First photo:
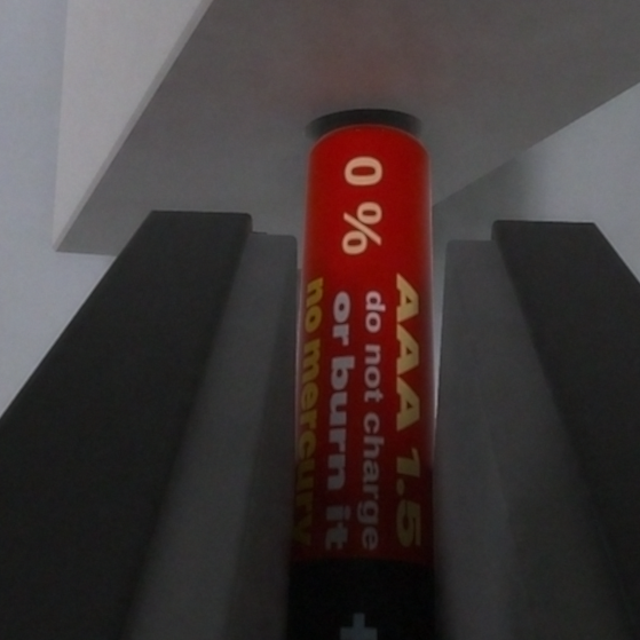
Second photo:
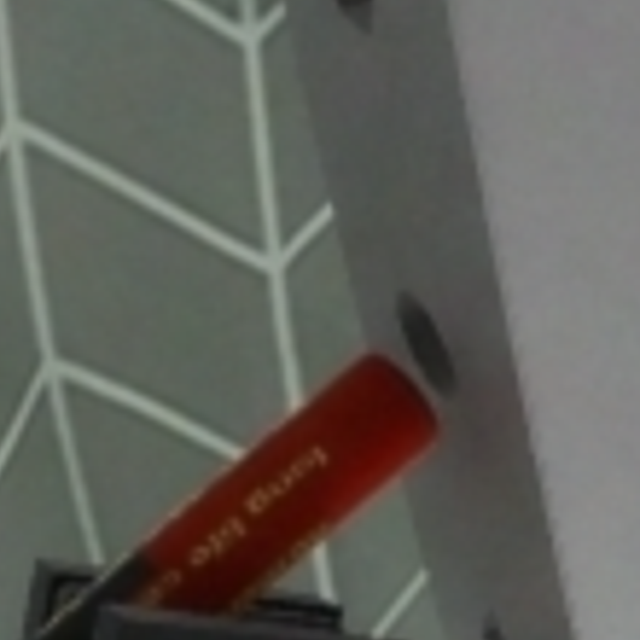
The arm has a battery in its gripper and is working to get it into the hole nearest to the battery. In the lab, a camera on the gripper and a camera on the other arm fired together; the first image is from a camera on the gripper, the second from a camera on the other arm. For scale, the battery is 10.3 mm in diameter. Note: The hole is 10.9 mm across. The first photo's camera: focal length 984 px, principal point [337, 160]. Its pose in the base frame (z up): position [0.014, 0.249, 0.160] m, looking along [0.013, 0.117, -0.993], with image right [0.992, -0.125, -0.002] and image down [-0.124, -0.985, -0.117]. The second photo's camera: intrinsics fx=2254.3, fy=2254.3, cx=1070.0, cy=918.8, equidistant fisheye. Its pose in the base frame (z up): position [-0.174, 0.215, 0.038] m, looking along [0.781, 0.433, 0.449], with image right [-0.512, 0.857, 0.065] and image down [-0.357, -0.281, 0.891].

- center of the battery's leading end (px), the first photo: [369, 151]
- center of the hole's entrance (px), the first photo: [363, 132]
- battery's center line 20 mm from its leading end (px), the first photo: [365, 379]
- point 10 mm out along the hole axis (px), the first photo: [368, 241]
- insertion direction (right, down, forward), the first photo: [-0.04, -0.94, 0.34]
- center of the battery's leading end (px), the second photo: [408, 390]
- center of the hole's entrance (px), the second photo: [426, 346]
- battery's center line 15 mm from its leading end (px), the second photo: [278, 500]
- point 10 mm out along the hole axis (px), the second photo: [326, 397]
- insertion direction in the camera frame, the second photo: [0.77, -0.51, 0.38]
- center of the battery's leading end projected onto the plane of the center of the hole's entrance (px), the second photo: [437, 376]
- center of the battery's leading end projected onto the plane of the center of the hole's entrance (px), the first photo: [367, 119]
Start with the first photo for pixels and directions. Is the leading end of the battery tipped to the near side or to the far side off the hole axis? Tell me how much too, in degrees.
12 degrees to the far side
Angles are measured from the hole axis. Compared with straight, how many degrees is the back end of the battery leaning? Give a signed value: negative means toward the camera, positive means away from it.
-12°
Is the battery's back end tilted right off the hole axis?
no
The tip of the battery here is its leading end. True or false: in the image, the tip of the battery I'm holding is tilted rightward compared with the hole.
True
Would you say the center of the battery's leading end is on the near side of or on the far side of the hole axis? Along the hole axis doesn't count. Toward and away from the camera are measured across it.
near side
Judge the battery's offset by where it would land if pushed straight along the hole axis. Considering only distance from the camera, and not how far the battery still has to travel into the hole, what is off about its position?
It is too close to the camera
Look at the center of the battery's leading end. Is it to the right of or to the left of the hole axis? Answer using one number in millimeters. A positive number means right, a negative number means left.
0
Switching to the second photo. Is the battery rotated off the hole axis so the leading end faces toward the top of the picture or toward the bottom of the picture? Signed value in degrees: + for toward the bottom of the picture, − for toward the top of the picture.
-13
